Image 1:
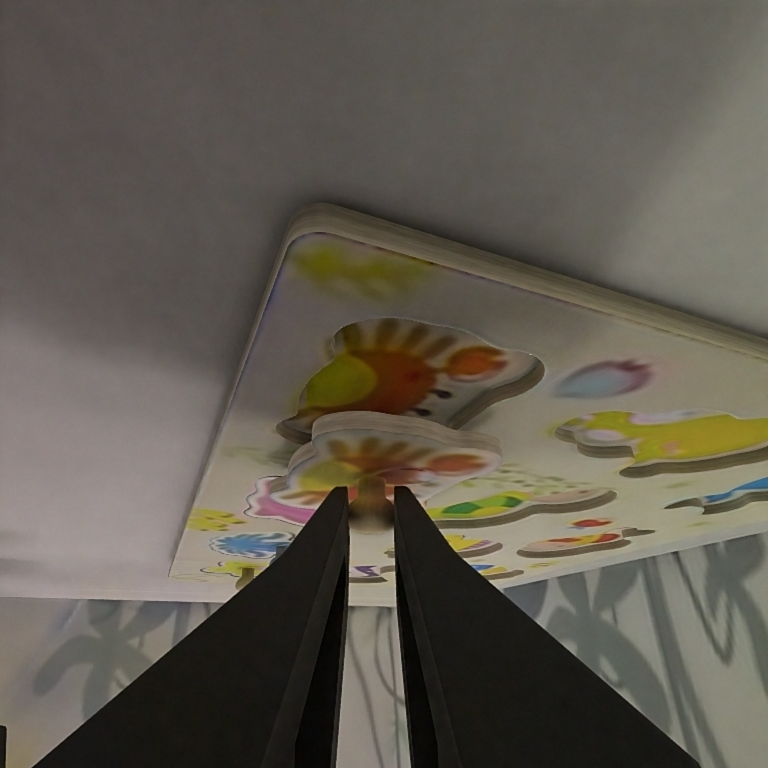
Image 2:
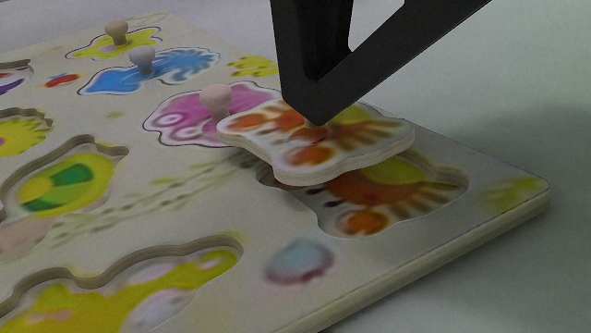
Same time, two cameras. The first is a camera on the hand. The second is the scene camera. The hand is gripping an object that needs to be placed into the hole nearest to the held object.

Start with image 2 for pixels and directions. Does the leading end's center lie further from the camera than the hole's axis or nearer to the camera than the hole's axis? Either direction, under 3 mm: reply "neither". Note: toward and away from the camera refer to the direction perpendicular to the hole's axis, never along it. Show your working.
Image 2: leading end at (311, 136), hole at (355, 177)
Image 1: leading end at (377, 467), hole at (399, 406)
Let g be the gap along the axis, d the offset away from image 2's camera, and s the offset to the right in image 2
s ≈ -11.1 mm
In image 2 it looks 13.6 mm out along the axis: 0.89 g + 0.47 d + 0.01 s = 13.6
In image 1 it looks -5.9 mm across the axis (right is positive): -0.82 d - 0.57 s = -5.9
Solving: g = 7.5 mm, d = 14.9 mm
Final answer: further
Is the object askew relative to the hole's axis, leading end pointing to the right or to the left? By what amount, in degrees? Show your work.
Leading end at (311, 136)
10 mm back along its center line: (306, 105)
If it were straight, that would be at (306, 105)
The difference has a component of 0.2 px to the right
At about 3.41 px/mm, that's 0.2 / 3.41 = 0.1 mm
Its rear end leans asin(0.1 / 10) = 1° that way, so its leading end points to the left
Final answer: 1° left
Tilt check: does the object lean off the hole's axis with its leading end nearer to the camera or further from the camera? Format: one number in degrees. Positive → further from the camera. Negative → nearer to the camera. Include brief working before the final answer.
If it were straight, the object would be seen about 66° from end-on
It's seen about 67° from end-on
Its rear end leans 67 - 66 = 1° further from the camera, so its leading end points nearer to the camera
Final answer: -1
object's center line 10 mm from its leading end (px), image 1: (376, 508)
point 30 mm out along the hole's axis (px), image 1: (403, 547)
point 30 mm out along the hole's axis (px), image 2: (342, 77)
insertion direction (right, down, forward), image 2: [0.15, 0.88, 0.44]
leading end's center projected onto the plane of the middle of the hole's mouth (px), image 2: (314, 159)
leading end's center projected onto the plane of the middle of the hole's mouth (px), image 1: (376, 438)
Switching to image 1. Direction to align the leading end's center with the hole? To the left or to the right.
right
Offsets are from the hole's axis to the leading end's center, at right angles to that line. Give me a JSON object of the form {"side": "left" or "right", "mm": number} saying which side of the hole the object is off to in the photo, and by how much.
{"side": "left", "mm": 5.4}
